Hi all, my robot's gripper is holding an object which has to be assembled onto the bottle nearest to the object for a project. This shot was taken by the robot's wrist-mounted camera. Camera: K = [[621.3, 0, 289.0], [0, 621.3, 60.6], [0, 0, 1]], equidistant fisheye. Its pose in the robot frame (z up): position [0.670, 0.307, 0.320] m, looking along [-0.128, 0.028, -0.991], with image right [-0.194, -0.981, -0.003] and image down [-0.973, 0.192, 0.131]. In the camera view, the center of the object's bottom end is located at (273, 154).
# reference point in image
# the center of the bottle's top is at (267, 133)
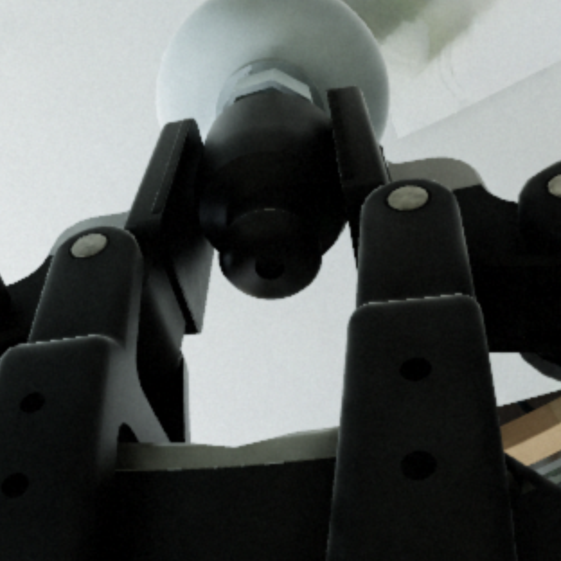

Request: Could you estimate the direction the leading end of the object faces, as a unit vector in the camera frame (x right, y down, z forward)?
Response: [-0.01, -0.32, 0.95]
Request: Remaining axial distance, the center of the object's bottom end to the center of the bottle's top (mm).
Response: Unclear from nearly end-on: about 0 to 12 mm. A look from the side would help.
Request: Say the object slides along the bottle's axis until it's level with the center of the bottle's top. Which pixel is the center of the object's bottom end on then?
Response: (274, 146)
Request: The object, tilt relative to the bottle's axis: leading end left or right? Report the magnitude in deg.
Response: 1° left
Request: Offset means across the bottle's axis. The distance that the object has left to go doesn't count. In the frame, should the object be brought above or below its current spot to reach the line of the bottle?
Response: Above
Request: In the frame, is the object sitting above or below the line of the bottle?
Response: Below
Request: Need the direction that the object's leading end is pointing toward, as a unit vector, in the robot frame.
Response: [0.20, -0.03, -0.98]
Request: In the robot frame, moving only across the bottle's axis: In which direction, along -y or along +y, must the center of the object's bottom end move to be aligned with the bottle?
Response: +y
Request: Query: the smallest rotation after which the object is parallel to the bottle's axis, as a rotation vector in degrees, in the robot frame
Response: [2, 11, 0]
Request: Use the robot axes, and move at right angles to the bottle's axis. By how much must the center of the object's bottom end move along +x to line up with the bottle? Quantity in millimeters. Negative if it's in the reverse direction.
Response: 3
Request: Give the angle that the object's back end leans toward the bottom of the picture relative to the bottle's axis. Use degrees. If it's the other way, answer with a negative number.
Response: 11
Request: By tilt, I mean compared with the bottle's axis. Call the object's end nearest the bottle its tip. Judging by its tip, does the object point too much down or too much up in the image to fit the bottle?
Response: up
